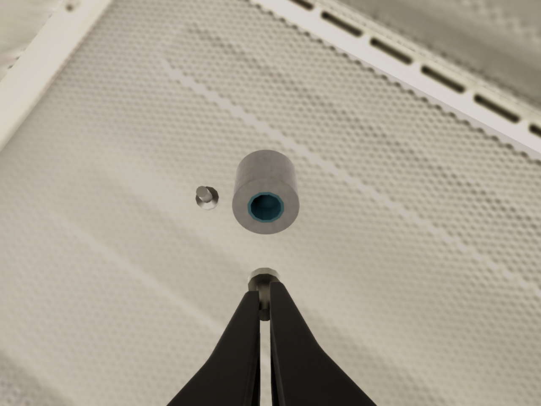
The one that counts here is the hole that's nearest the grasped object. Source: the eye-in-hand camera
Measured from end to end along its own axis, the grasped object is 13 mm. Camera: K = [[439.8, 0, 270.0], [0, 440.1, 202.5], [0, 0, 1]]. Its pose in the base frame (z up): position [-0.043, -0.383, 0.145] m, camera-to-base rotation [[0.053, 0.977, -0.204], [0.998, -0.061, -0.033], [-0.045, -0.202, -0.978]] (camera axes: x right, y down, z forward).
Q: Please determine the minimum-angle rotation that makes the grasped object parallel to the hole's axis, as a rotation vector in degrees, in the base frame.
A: [1, 1, -1]

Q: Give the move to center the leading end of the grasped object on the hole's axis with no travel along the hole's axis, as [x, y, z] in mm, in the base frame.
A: [-1.7, 0.4, 1.7]

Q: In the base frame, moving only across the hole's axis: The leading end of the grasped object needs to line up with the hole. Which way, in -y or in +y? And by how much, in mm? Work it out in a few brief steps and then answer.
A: Move right ≈ 0.2 mm, along [0.06, 1.00, -0.06]
Move away from the camera ≈ -2.4 mm, along [0.71, -0.08, -0.69]
y: 0.2 × 1.0 + -2.4 × -0.08 = 0.4 mm
=> +y, 0.4 mm

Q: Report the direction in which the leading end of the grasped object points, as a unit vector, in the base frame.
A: [-0.69, -0.01, -0.73]

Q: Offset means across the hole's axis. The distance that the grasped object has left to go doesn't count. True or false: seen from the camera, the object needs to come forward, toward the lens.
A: True

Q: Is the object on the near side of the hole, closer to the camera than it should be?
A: No

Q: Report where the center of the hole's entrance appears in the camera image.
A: [265, 207]

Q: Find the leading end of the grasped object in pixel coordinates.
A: [264, 280]

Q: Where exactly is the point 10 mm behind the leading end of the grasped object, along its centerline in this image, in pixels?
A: [264, 306]

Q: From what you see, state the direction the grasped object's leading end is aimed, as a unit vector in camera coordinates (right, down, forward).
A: [-0.02, -0.52, 0.85]

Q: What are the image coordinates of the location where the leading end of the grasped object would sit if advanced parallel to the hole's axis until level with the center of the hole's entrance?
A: [265, 213]
